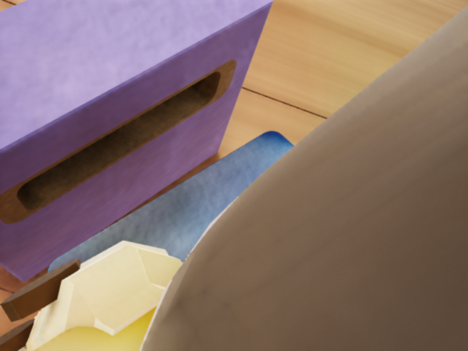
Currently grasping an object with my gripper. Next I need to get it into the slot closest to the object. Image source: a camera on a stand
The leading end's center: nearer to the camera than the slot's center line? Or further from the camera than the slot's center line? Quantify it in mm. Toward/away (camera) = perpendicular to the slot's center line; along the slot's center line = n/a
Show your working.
Leading end at (171, 199), slot at (129, 137)
Gap along the axis ≈ 34.1 mm
Pushed straight in, it lands at (105, 116)
Its miss has a component of 31.6 px nearer to the camera
Scale that way ≈ 1.24 px/mm
Offset = 31.6 / 1.24 = 25.5 mm
Final answer: nearer, 25.5 mm
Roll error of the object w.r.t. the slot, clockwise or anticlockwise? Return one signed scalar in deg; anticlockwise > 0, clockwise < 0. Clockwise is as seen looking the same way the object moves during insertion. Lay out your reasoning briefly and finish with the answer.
Across its leading end, its midline runs from (50, 274) to (268, 139)
Matched to the slot, that would run from (51, 275) to (268, 138)
So it's rolled about 1° clockwise
Final answer: -1
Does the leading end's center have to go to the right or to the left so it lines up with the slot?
right
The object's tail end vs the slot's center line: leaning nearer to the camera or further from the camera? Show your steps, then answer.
Leading end at (171, 199)
10 mm back along its center line: (190, 222)
If it were straight, that would be at (192, 225)
The difference has a component of 1.5 px nearer to the camera
At about 0.56 px/mm, that's 1.5 / 0.56 = 2.7 mm
Its tail end leans asin(2.7 / 10) = 16° that way, so its leading end points further from the camera
Final answer: nearer
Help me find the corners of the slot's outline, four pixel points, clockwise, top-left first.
(12, 190), (223, 67), (214, 99), (28, 213)
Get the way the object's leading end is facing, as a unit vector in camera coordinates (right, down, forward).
[-0.62, -0.65, 0.43]
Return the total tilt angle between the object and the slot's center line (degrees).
15°
